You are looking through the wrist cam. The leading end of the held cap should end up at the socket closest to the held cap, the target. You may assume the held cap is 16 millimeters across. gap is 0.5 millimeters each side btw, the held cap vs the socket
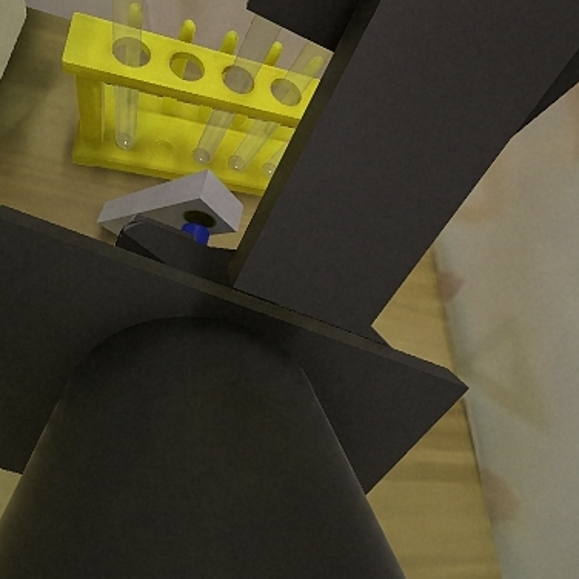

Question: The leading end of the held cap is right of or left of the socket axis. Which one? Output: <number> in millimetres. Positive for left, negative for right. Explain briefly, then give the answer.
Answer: Leading end at (196, 229), socket at (199, 219)
Gap along the axis ≈ 4.0 mm
Pushed straight in, it lands at (198, 222)
Its miss has a component of 0.3 px left
Scale that way ≈ 1.84 px/mm
Offset = 0.3 / 1.84 = 0.2 mm
Answer: +0.2
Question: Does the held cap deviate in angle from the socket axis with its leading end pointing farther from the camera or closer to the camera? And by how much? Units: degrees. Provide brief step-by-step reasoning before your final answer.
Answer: Leading end at (196, 229)
10 mm back along its center line: (191, 246)
If it were straight, that would be at (191, 245)
The difference has a component of 0.6 px farther from the camera
At about 0.72 px/mm, that's 0.6 / 0.72 = 0.8 mm
Its rear end leans asin(0.8 / 10) = 5° that way, so its leading end points closer to the camera
Answer: Closer, 5°
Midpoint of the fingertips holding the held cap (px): (187, 255)
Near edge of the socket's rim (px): (201, 211)
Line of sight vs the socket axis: 62°
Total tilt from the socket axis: 5°
